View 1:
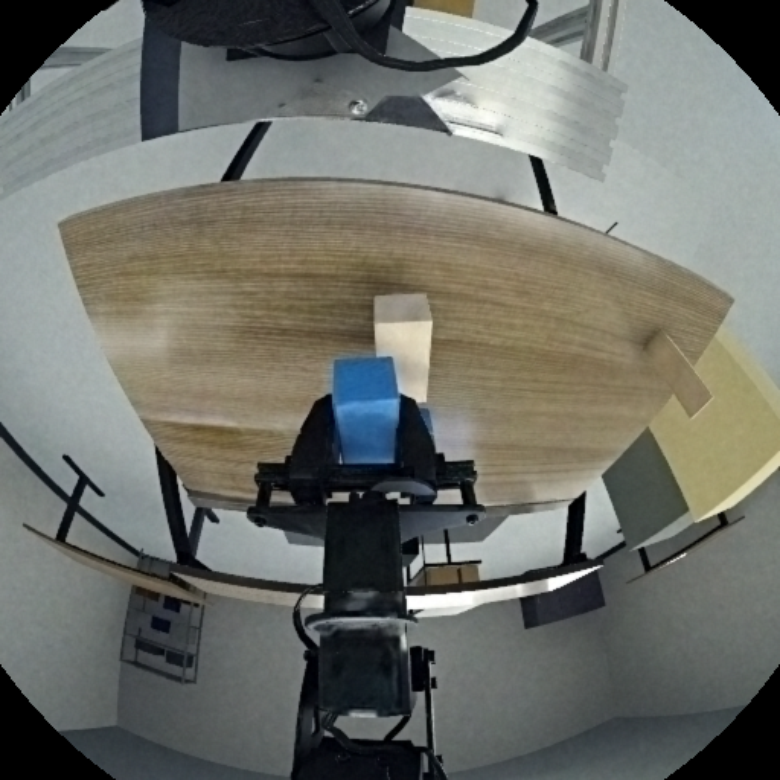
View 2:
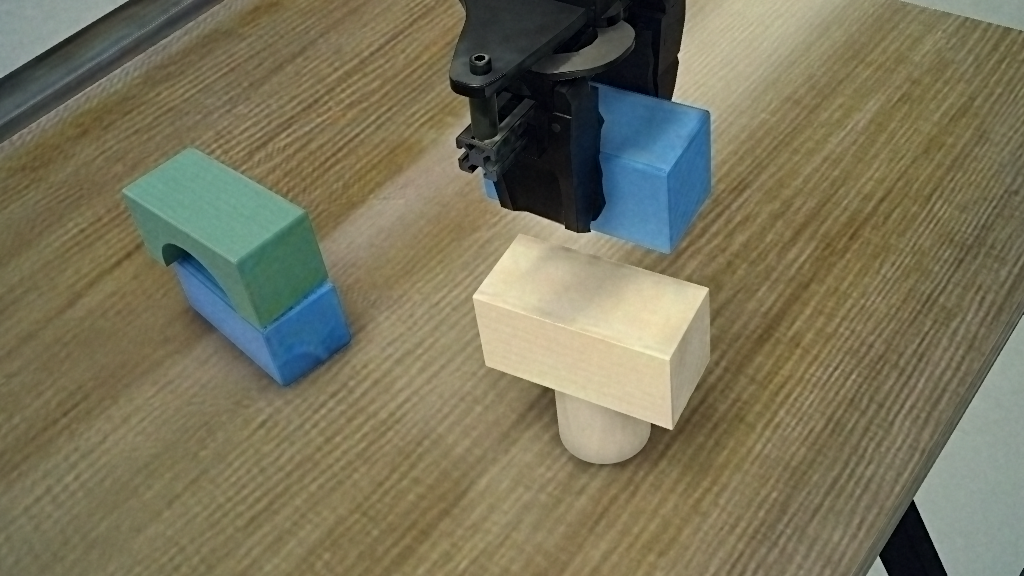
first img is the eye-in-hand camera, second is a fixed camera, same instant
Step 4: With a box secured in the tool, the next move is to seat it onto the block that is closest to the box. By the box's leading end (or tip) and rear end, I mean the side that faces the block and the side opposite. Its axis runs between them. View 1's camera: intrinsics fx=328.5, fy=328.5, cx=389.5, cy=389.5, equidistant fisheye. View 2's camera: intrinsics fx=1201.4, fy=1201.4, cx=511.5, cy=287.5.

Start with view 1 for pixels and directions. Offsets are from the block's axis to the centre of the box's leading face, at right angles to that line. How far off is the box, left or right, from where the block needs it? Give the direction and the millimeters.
21.7 mm left

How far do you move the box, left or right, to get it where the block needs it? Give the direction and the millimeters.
21.7 mm right

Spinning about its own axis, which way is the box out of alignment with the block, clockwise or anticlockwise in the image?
It's out clockwise.

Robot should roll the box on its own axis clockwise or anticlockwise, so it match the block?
anticlockwise

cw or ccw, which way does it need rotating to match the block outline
ccw

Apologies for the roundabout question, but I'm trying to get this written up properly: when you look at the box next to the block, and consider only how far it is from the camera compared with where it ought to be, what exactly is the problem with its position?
It's too far from the camera

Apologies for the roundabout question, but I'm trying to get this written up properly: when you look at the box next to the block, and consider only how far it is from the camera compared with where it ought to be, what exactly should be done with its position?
Move it closer to the camera

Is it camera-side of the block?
No.
